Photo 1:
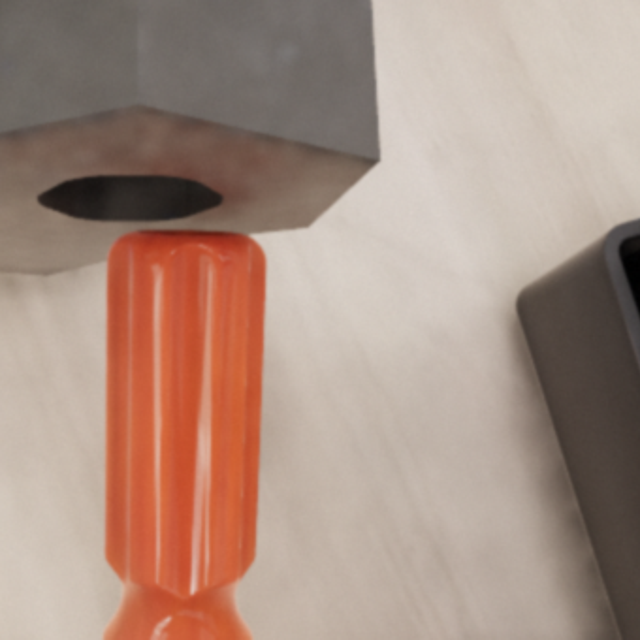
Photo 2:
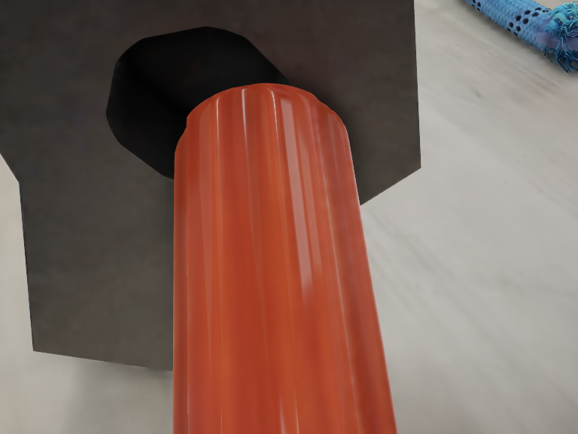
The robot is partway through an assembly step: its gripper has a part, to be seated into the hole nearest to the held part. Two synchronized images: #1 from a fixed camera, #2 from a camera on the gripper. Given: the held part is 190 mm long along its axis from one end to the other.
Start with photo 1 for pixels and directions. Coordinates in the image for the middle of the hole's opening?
(130, 200)
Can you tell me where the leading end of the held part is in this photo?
(186, 232)
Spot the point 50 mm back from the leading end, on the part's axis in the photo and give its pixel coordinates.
(181, 491)
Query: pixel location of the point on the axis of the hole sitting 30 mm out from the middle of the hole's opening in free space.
(132, 366)
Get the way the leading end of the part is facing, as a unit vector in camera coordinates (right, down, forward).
[0.02, -0.99, -0.14]
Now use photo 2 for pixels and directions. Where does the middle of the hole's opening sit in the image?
(201, 112)
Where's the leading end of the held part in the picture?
(260, 128)
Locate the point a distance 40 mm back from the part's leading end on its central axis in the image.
(277, 351)
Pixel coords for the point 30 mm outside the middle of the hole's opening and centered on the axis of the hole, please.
(192, 230)
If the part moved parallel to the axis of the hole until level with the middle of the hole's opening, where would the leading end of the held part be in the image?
(259, 110)
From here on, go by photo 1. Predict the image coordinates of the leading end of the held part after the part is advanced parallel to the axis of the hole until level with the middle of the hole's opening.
(186, 203)
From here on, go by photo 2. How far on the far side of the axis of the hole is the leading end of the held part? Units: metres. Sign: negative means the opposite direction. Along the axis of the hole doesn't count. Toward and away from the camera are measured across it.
-0.0008
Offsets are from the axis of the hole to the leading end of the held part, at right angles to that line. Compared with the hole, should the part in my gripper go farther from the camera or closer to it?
It should go farther from the camera.
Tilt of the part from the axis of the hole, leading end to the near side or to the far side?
near side
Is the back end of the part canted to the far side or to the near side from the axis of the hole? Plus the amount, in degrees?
far side, 15 degrees
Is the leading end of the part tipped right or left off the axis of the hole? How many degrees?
left, 3 degrees
